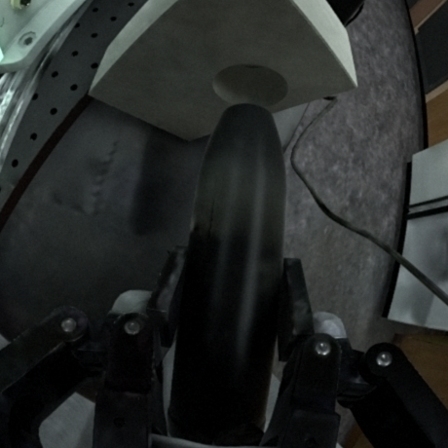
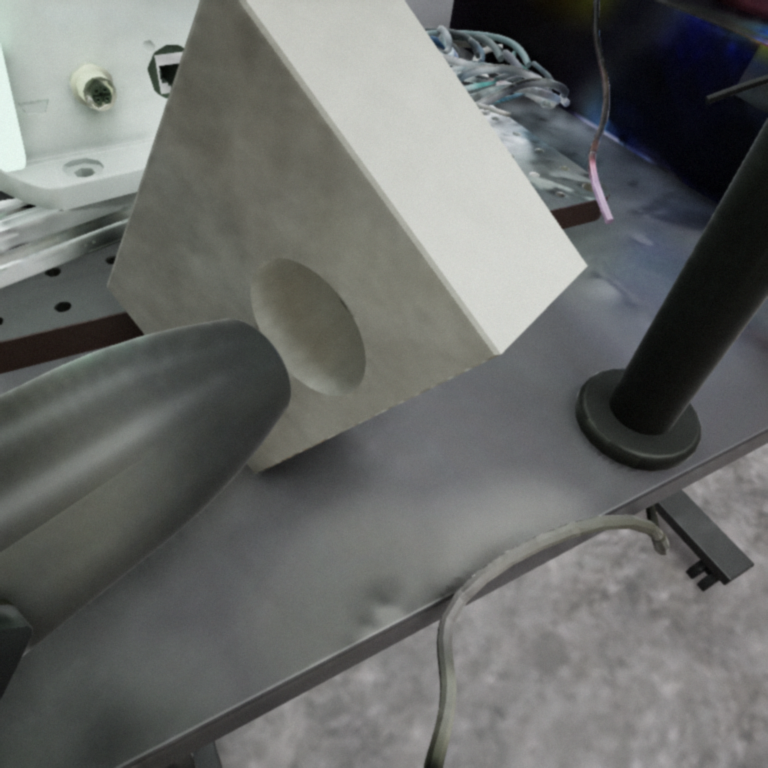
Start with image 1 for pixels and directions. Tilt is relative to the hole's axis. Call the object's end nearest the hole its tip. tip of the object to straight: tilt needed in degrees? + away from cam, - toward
-3°

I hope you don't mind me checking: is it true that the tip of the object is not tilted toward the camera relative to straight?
Yes

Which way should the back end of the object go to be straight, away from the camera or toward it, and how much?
Away from the camera, 3 degrees.
